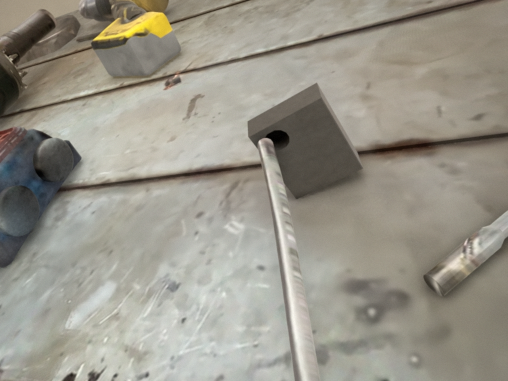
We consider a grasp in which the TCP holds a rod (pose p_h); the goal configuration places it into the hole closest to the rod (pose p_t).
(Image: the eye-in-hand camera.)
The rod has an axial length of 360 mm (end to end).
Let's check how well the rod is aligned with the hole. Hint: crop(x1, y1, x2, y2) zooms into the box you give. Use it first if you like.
crop(210, 100, 310, 200)
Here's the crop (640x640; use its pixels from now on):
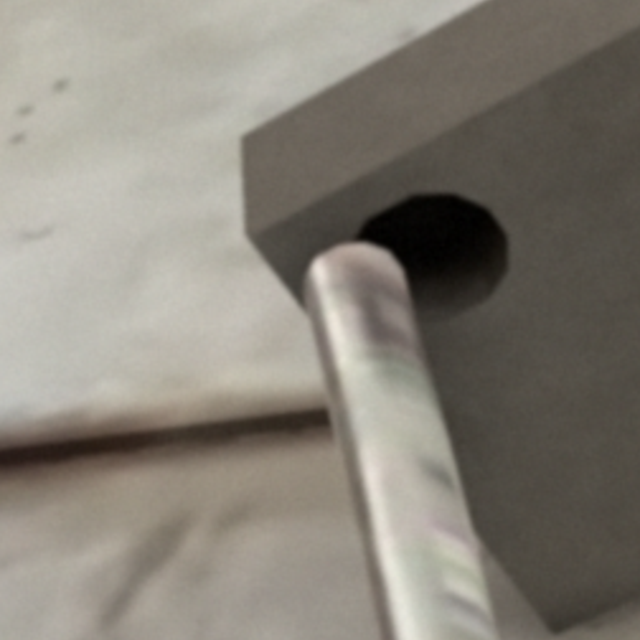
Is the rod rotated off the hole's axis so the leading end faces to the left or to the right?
Left
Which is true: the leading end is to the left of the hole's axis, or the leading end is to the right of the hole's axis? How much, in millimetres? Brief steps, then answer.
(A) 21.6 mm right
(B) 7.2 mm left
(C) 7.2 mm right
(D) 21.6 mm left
Leading end at [353, 282], hole at [428, 259]
Gap along the axis ≈ 5.3 mm
Pushed straight in, it lands at [350, 250]
Its miss has a component of 76.7 px to the left
Scale that way ≈ 10.63 px/mm
Offset = 76.7 / 10.63 = 7.2 mm
=> B
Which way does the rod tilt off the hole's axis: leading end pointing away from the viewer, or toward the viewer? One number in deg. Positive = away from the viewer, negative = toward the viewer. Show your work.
Leading end at [353, 282]
30 mm back along its center line: [384, 503]
If it were straight, that would be at [371, 488]
The difference has a component of 17.2 px away from the viewer
At about 9.11 px/mm, that's 17.2 / 9.11 = 1.9 mm
Its rear end leans asin(1.9 / 30) = 4° that way, so its leading end points toward the viewer
=> -4
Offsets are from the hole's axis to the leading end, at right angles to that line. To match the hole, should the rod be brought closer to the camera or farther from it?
Farther
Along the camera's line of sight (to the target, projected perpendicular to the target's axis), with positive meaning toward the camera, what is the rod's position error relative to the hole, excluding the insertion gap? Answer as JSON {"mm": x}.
{"mm": 2.1}
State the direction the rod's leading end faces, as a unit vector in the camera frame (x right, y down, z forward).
[-0.07, -0.70, 0.71]
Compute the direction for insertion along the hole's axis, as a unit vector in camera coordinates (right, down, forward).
[-0.03, -0.66, 0.75]
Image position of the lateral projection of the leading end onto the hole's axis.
[432, 292]
